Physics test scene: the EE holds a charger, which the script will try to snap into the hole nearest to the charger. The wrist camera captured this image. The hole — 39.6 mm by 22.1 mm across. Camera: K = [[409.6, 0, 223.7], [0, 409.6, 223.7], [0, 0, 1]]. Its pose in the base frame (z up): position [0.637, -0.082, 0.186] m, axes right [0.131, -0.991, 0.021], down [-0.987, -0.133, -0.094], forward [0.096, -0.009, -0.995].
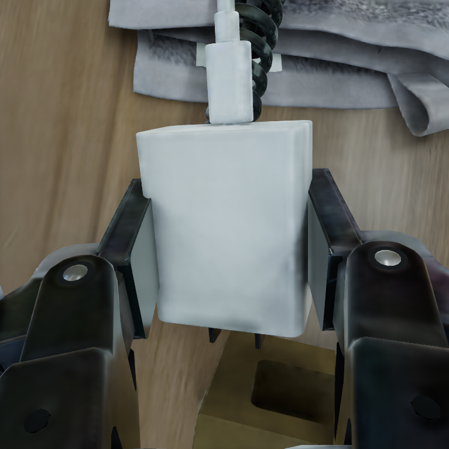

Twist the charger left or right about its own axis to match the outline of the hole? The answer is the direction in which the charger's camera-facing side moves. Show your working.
Across its leading end, its midline runs from (213, 336) to (263, 343)
Matched to the hole, that would run from (212, 338) to (263, 341)
So it's rolled about 7° left
Answer: Right
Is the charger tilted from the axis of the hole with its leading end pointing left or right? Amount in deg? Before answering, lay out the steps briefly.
Leading end at (237, 340)
50 mm back along its center line: (226, 152)
If it were straight, that would be at (267, 154)
The difference has a component of 39.0 px left
At about 4.23 px/mm, that's 39.0 / 4.23 = 9.2 mm
Its back end leans asin(9.2 / 50) = 11° that way, so its leading end points right
Answer: Right, 11 degrees
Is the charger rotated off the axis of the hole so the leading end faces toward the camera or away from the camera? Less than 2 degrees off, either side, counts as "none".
Away
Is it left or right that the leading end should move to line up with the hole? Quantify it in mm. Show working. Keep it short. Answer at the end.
Leading end at (237, 340), hole at (323, 396)
Gap along the axis ≈ 14.1 mm
Pushed straight in, it lands at (230, 383)
Its miss has a component of 93.6 px left
Scale that way ≈ 3.68 px/mm
Offset = 93.6 / 3.68 = 25.4 mm
Answer: Right, 25.4 mm
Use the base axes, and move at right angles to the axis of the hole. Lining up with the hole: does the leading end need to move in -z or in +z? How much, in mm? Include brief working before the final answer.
Move right ≈ 25.4 mm, along [-0.08, -0.98, 0.20]
Move away from the camera ≈ 5.7 mm, along [0.37, -0.22, -0.90]
z: 25.4 × 0.2 + 5.7 × -0.9 = 0.0 mm
Answer: 0.0 mm
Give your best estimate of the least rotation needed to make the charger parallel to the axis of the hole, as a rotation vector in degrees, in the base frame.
[4, 1, -10]
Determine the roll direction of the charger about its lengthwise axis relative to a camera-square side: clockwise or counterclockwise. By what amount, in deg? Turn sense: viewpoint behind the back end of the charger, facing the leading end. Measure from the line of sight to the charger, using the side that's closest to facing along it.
Clockwise, 18 degrees
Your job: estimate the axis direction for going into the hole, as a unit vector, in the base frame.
[-0.93, 0.00, -0.38]
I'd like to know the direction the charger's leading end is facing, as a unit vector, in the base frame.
[-0.90, -0.19, -0.38]
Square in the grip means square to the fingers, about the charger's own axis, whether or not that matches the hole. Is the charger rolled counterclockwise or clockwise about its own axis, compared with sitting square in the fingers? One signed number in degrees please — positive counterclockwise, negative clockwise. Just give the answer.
-17
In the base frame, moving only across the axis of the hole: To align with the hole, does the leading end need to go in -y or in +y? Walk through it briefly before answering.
Move right ≈ 25.4 mm, along [-0.08, -0.98, 0.20]
Move away from the camera ≈ 5.7 mm, along [0.37, -0.22, -0.90]
y: 25.4 × -0.98 + 5.7 × -0.22 = -26.1 mm
Answer: -y
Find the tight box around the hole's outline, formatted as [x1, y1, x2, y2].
[248, 357, 405, 445]
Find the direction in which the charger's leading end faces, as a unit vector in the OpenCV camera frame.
[0.06, 0.95, 0.29]
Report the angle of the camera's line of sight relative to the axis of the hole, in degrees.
54 degrees
